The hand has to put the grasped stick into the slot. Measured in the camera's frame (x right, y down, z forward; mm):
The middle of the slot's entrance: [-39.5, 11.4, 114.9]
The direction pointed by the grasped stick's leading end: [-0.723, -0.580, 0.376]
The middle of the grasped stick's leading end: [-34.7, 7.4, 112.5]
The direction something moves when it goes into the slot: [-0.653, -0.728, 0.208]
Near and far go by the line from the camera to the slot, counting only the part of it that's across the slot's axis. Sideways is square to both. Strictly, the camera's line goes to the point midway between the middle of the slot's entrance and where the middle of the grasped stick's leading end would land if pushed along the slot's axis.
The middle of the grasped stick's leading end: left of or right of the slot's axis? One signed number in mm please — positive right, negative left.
+5.2
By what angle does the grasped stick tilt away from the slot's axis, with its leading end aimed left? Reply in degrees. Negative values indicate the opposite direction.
+5
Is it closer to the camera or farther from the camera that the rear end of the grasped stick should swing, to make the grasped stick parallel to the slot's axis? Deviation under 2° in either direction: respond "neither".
farther
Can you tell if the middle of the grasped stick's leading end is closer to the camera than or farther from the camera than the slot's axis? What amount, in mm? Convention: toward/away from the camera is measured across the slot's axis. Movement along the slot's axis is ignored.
closer, 4.0 mm
